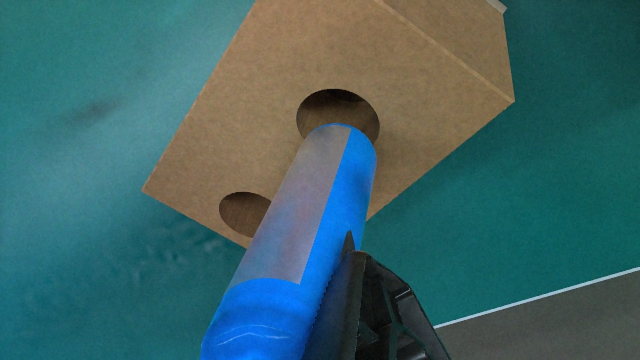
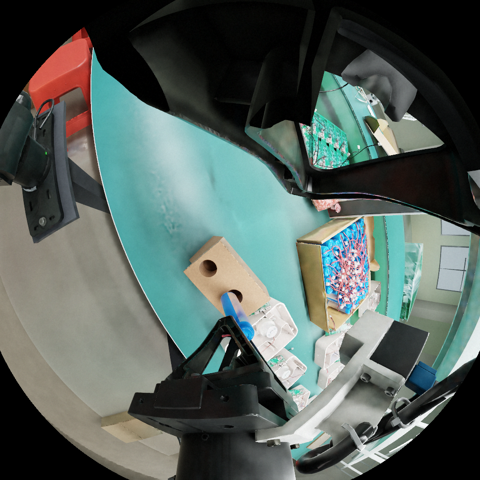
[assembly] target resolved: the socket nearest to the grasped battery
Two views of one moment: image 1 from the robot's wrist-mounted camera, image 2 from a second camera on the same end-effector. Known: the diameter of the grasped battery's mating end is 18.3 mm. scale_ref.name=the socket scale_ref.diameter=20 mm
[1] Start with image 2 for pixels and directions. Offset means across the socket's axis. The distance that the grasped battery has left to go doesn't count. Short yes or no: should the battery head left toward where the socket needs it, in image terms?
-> No

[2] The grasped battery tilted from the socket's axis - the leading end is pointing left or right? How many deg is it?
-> Left, 15°

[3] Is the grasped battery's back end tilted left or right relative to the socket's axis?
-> Right

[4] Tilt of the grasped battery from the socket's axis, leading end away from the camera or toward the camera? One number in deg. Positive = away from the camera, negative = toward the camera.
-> -3
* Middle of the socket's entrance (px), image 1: (337, 124)
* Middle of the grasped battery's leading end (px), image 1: (338, 157)
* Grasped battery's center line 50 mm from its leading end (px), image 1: (290, 297)
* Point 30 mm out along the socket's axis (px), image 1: (312, 217)
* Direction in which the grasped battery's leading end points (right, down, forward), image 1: [0.18, -0.47, 0.86]
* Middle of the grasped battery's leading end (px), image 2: (228, 298)
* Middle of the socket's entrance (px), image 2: (233, 297)
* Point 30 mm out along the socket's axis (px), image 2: (233, 309)
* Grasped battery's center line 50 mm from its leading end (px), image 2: (239, 325)
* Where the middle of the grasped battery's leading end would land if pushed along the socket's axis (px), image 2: (228, 297)
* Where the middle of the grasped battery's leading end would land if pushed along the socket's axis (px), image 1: (341, 144)
